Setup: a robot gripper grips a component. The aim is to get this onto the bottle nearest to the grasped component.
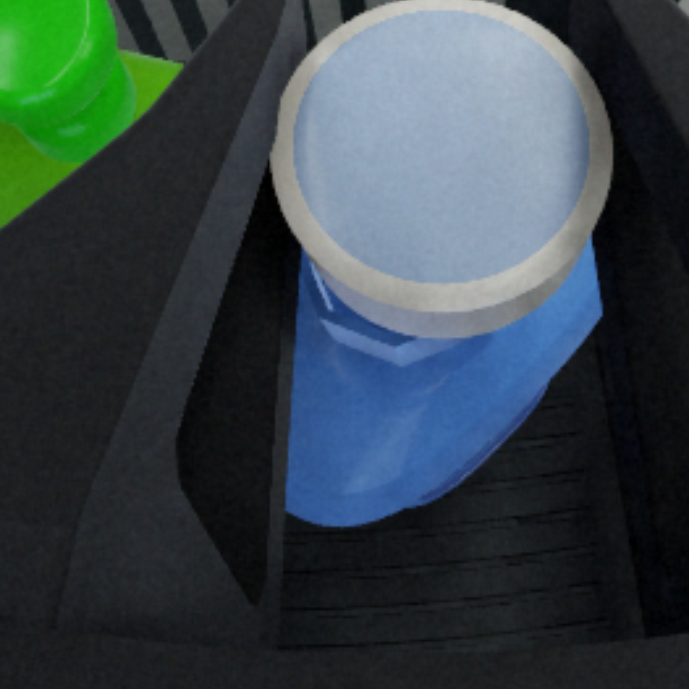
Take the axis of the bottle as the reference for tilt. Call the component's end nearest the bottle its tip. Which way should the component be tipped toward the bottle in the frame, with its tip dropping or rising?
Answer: dropping
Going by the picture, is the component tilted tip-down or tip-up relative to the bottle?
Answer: tip-up
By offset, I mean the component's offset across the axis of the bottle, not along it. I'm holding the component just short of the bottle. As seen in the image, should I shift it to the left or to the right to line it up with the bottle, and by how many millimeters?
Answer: To the left, 6.3 mm
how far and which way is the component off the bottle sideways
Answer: 6.3 mm right
